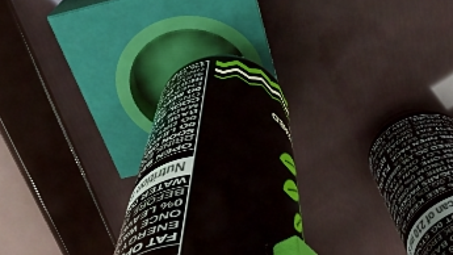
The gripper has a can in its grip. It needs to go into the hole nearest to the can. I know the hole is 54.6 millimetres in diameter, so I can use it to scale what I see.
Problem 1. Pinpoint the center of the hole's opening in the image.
(190, 84)
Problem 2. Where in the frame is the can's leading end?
(224, 95)
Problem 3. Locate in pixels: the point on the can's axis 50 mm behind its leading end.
(217, 188)
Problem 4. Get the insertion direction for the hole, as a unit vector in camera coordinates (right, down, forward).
[-0.01, -0.39, 0.92]
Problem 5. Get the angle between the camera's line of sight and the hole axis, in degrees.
32 deg
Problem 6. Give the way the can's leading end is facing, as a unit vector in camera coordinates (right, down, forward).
[0.05, -0.45, 0.89]
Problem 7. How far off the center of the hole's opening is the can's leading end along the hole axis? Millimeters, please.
8.2 mm
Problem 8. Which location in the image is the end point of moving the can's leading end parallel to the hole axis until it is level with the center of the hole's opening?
(224, 85)
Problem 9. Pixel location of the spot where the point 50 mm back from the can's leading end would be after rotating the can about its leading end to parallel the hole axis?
(226, 180)
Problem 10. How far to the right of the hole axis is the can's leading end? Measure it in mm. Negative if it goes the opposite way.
15.0
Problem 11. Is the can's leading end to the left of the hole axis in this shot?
No
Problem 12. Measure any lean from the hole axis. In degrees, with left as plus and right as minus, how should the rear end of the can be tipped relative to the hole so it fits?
-3°
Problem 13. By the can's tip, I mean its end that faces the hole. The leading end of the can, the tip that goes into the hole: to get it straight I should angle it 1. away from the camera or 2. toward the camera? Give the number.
1
